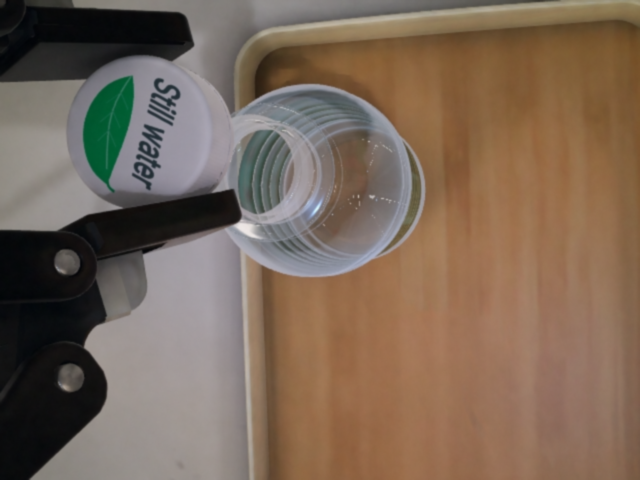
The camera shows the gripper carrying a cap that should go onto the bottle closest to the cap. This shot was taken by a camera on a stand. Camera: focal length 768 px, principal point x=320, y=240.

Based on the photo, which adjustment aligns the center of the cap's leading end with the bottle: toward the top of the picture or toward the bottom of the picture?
Down
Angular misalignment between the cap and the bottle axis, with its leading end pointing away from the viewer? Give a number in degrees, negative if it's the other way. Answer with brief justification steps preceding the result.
Leading end at x=163, y=139
10 mm back along its center line: x=146, y=134
If it were straight, that would be at x=144, y=135
The difference has a component of 2.0 px toward the viewer
At about 4.44 px/mm, that's 2.0 / 4.44 = 0.5 mm
Its back end leans asin(0.5 / 10) = 3° that way, so its leading end points away from the viewer
=> 3
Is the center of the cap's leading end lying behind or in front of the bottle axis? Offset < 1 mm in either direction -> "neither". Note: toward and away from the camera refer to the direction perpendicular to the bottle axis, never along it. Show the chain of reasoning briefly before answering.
Leading end at x=163, y=139, bottle at x=247, y=168
Gap along the axis ≈ 9.3 mm
Pushed straight on, it lands at x=178, y=143
Its miss has a component of 72.8 px away from the viewer
Scale that way ≈ 4.08 px/mm
Offset = 72.8 / 4.08 = 17.8 mm
=> Behind
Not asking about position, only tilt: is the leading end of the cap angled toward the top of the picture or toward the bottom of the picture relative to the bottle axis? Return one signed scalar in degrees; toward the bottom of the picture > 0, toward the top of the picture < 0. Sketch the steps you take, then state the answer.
Leading end at x=163, y=139
10 mm back along its center line: x=146, y=134
If it were straight, that would be at x=144, y=135
The difference has a component of 0.8 px toward the top of the picture
At about 4.76 px/mm, that's 0.8 / 4.76 = 0.2 mm
Its back end leans asin(0.2 / 10) = 1° that way, so its leading end points toward the bottom of the picture
=> 1
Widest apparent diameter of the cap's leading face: 147 px
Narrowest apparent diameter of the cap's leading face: 140 px
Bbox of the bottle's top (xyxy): [195, 113, 301, 224]
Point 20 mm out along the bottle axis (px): x=219, y=163
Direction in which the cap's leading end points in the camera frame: [0.15, -0.03, 0.99]
